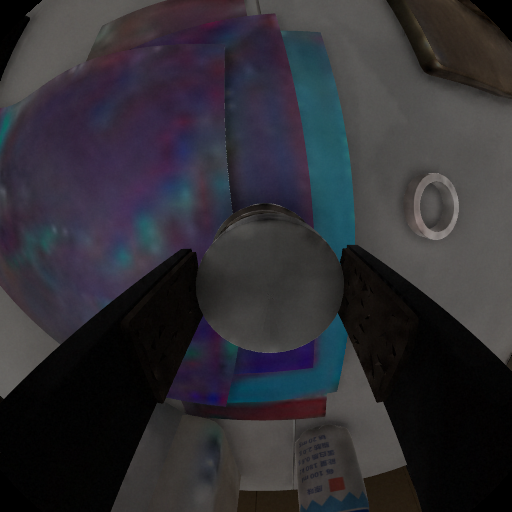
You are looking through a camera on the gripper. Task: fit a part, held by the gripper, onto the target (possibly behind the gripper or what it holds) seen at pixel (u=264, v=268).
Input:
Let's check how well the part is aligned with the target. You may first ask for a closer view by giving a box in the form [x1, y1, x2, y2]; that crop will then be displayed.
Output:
[190, 150, 390, 350]
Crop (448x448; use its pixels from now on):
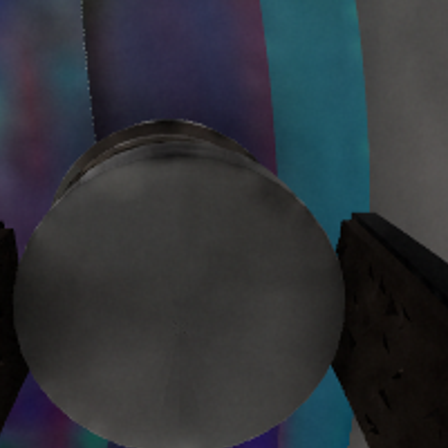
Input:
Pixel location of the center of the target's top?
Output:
(166, 265)
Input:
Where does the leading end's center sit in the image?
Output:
(178, 286)
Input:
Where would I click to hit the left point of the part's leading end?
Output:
(36, 284)
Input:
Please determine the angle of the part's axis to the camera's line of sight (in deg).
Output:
23.6
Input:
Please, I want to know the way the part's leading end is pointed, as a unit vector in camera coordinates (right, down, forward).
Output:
[0.05, -0.31, 0.95]
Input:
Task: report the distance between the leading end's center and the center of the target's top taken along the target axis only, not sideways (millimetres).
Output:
4.9
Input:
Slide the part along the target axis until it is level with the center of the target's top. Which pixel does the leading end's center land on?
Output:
(178, 277)
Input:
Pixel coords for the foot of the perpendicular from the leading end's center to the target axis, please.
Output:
(165, 273)
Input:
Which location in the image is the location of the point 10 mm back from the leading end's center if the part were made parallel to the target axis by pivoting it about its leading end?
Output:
(179, 308)
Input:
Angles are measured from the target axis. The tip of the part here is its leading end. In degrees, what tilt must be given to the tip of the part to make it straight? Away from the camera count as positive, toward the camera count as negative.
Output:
+4.2°
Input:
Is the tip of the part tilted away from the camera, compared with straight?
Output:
No
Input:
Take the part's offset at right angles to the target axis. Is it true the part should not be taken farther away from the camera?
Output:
Yes
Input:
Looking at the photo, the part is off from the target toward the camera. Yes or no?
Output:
No
